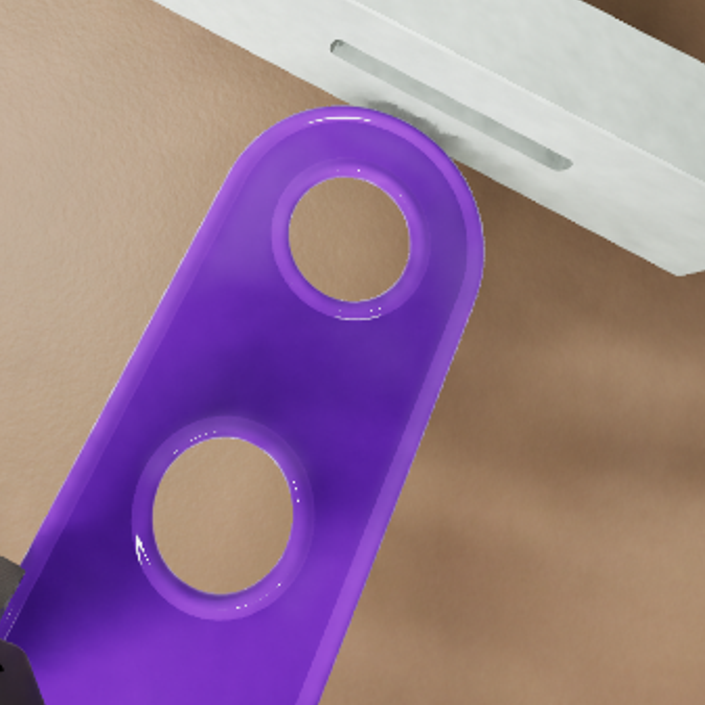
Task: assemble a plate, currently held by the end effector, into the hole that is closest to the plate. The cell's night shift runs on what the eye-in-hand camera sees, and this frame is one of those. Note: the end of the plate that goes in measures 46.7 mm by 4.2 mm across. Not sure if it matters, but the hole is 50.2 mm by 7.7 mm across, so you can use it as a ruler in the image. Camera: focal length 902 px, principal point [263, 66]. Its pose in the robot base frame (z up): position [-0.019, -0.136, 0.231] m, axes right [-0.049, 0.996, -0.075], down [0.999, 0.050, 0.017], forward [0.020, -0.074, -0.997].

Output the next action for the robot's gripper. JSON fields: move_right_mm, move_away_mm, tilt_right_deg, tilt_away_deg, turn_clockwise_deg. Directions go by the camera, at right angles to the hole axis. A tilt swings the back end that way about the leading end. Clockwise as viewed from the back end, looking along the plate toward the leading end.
{"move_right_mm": 6.5, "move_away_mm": -10.2, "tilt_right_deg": 0, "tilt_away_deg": 1, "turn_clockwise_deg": 0}

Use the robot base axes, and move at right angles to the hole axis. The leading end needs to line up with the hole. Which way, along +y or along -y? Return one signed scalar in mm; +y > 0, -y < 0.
6.5

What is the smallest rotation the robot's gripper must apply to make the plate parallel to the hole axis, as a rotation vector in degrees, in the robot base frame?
[0, 1, 0]

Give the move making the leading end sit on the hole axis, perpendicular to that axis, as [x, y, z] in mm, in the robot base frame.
[-1.9, 6.5, 10.0]

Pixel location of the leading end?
[403, 122]

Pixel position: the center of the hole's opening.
[448, 105]

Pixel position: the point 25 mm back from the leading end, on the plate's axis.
[352, 233]

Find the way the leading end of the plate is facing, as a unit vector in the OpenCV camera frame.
[0.45, -0.81, 0.37]

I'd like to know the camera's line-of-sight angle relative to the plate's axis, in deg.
67

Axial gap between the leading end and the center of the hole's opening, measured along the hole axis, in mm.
2.7 mm

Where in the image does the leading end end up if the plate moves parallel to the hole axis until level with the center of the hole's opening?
[409, 110]

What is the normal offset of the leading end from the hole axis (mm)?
12.1
